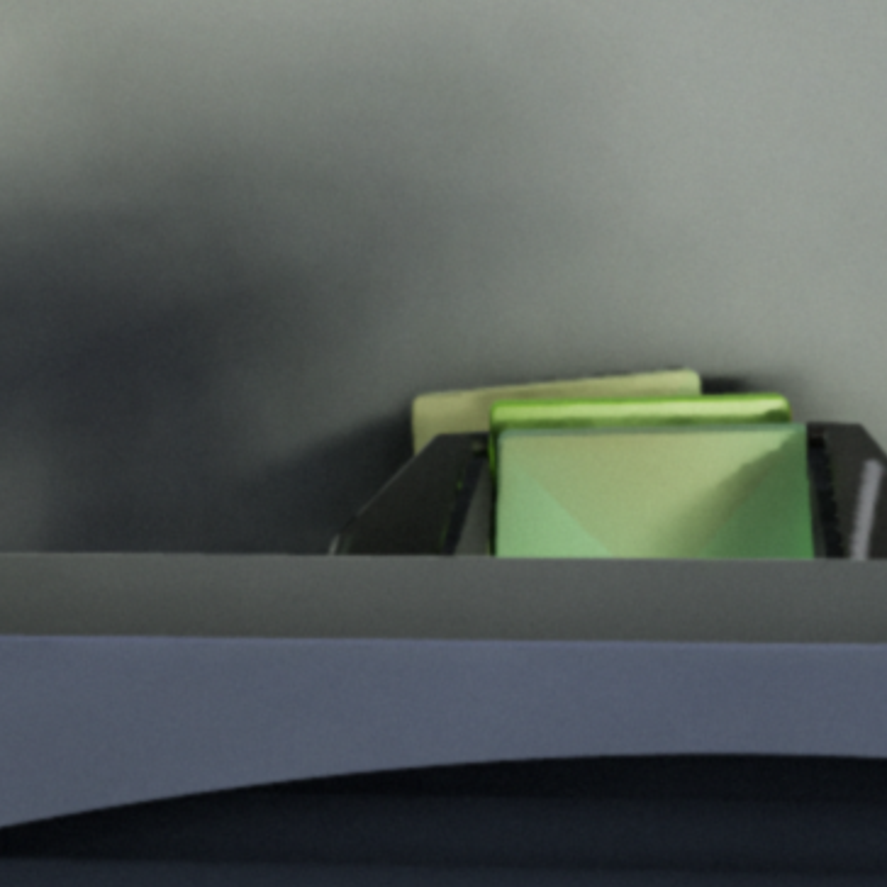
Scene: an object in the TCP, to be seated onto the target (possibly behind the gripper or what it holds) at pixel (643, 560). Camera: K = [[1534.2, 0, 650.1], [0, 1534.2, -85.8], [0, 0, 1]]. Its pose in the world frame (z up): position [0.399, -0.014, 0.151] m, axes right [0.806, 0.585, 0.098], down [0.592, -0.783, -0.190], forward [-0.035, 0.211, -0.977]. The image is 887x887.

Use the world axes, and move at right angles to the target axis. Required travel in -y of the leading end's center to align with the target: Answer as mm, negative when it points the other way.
-1
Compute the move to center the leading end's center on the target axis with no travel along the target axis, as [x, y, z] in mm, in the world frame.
[-1.3, 0.9, 0.0]
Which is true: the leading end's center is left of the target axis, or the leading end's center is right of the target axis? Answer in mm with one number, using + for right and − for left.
1
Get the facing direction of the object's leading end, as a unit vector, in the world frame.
[-0.09, 0.05, -0.99]
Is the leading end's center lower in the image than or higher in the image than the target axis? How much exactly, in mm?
1 mm lower
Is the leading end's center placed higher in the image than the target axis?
No
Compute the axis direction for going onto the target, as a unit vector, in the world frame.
[0.00, 0.00, -1.00]
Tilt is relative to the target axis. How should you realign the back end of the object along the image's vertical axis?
Tilt it up
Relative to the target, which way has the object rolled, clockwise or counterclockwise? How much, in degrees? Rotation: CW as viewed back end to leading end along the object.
1° clockwise
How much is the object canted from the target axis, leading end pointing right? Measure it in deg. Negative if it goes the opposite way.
-2
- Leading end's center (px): (652, 586)
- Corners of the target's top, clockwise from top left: (488, 402), (791, 395), (801, 721), (486, 735)
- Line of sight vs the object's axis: 20°
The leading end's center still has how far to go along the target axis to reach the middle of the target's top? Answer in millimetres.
Unclear from nearly end-on: roughly 0 to 16 mm. A look from the side would settle it.
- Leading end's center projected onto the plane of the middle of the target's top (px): (649, 578)
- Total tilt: 6°
